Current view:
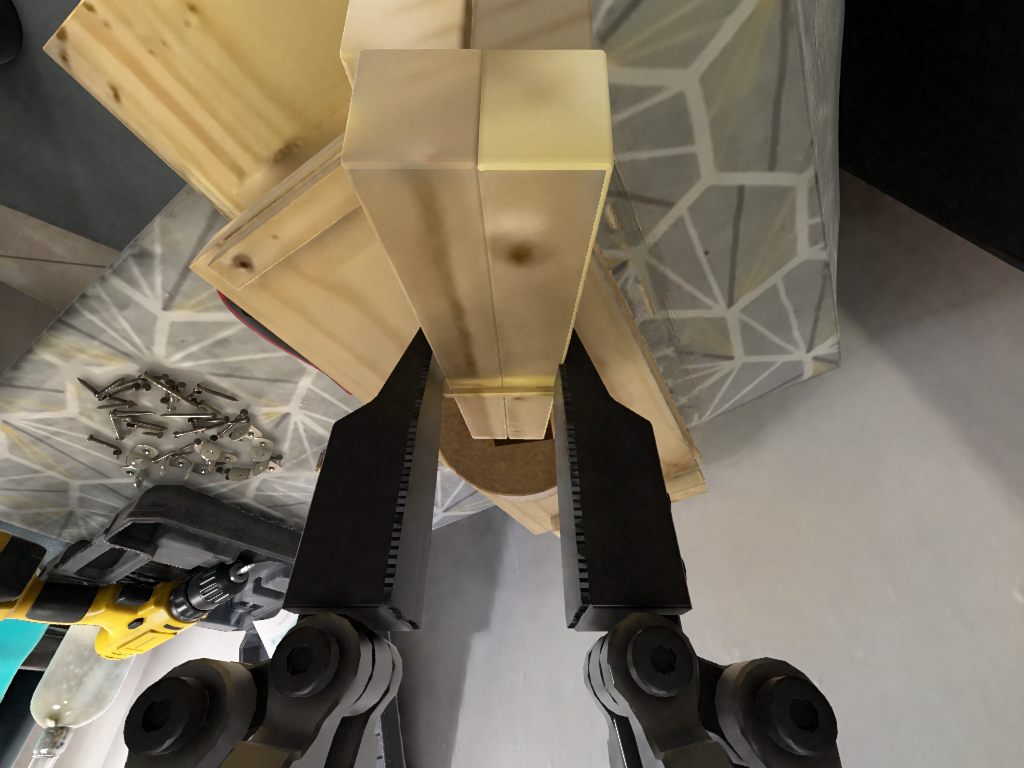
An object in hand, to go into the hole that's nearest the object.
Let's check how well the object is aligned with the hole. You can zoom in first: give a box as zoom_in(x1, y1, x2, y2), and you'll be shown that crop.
zoom_in(360, 230, 650, 520)
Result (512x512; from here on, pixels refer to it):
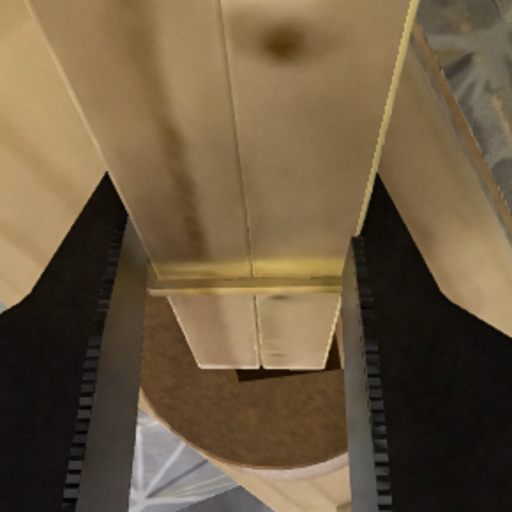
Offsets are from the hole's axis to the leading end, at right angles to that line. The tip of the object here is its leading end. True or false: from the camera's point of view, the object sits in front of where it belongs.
True
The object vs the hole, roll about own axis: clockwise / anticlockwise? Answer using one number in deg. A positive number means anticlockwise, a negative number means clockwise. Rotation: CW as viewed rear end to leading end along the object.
-7
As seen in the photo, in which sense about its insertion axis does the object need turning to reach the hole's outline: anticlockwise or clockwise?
anticlockwise
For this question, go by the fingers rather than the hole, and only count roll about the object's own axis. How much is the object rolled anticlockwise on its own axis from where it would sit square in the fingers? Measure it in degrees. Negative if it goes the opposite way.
-1
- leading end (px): (256, 302)
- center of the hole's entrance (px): (273, 311)
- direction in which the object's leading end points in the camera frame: [0.01, 0.32, 0.95]
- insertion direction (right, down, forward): [0.08, 0.30, 0.95]
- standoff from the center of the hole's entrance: 15.6 mm
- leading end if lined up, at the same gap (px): (268, 291)
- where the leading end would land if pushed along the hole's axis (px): (263, 322)
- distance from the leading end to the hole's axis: 3.1 mm
